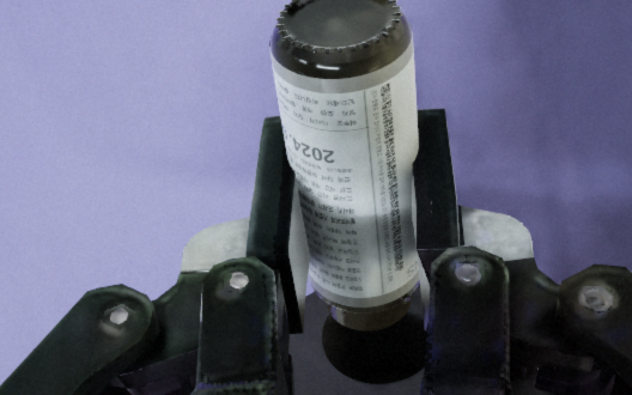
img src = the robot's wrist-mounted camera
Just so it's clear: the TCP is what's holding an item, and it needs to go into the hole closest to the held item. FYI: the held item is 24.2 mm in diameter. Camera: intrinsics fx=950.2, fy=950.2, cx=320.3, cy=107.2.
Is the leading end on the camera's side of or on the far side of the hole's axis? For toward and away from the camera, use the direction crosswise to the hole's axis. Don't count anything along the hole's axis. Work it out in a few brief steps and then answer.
Leading end at (368,296), hole at (380,333)
Gap along the axis ≈ 24.9 mm
Pushed straight in, it lands at (378,367)
Its miss has a component of 33.8 px towards the camera
Scale that way ≈ 3.59 px/mm
Offset = 33.8 / 3.59 = 9.4 mm
So: camera's side
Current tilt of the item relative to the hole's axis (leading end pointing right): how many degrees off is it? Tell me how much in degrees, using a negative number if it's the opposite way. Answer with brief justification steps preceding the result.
Leading end at (368,296)
50 mm back along its center line: (348,110)
If it were straight, that would be at (343,113)
The difference has a component of 5.8 px right
At about 5.63 px/mm, that's 5.8 / 5.63 = 1.0 mm
Its rear end leans asin(1.0 / 50) = 1° that way, so its leading end points left
So: -1
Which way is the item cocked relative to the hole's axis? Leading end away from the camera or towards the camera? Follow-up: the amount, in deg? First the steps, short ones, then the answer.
If it were straight, the item would be seen about 40° from end-on
It's seen about 41° from end-on
Its rear end leans 41 - 40 = 1° away from the camera, so its leading end points towards the camera
So: towards, 1°
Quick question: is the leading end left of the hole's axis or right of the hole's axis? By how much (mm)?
left, 1.5 mm
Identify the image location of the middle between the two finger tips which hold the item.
(357,147)
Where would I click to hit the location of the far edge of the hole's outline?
(374,287)
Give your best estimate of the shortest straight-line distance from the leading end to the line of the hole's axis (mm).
9.5 mm
